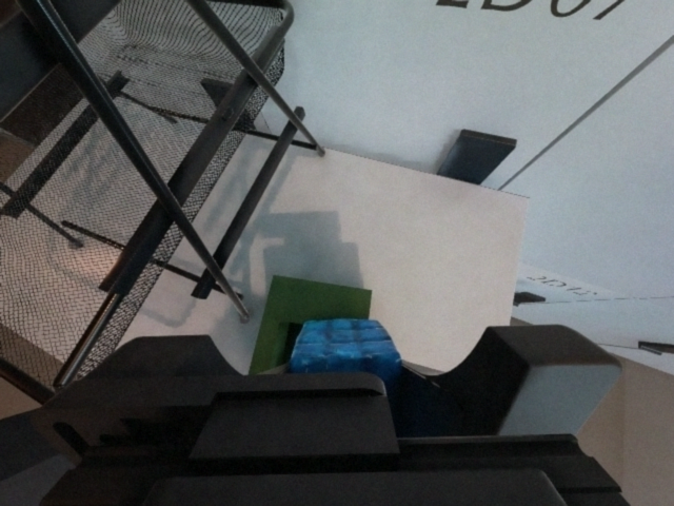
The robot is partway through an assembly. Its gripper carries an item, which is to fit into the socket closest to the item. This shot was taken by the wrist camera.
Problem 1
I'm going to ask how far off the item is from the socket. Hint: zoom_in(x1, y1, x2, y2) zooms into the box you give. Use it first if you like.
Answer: zoom_in(240, 220, 500, 480)
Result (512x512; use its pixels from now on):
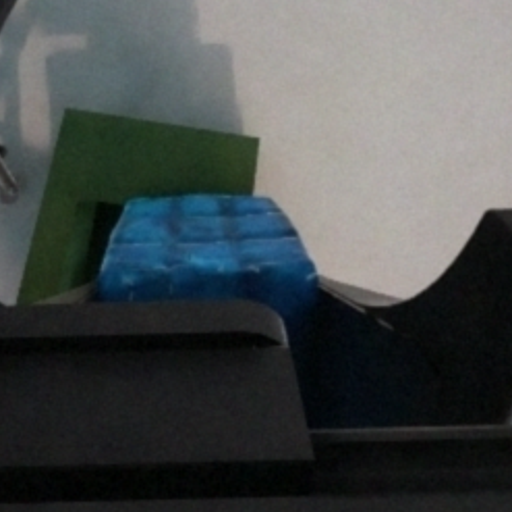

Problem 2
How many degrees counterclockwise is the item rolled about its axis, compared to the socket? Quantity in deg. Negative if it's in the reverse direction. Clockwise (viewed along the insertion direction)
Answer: +10

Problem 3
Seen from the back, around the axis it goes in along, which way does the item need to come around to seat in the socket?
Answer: Clockwise

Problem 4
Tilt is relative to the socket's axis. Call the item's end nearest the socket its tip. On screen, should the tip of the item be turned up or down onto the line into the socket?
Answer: down

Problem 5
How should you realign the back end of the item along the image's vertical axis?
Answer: Tilt it up

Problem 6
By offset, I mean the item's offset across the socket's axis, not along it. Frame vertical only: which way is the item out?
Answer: Toward the top

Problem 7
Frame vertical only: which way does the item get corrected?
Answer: Toward the bottom

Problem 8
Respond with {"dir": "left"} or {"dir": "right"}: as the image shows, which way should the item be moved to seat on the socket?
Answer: {"dir": "left"}

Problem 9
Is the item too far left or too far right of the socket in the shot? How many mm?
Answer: Right, 31.3 mm

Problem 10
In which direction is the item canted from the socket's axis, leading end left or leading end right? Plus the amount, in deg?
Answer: left, 5 degrees
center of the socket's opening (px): (133, 285)
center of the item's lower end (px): (202, 266)
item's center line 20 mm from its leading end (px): (204, 293)
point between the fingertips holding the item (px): (201, 275)
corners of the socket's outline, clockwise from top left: (78, 196), (219, 222), (196, 390), (42, 352)
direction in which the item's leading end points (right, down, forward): [0.00, 0.03, 1.00]
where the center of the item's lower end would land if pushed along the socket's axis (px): (204, 261)
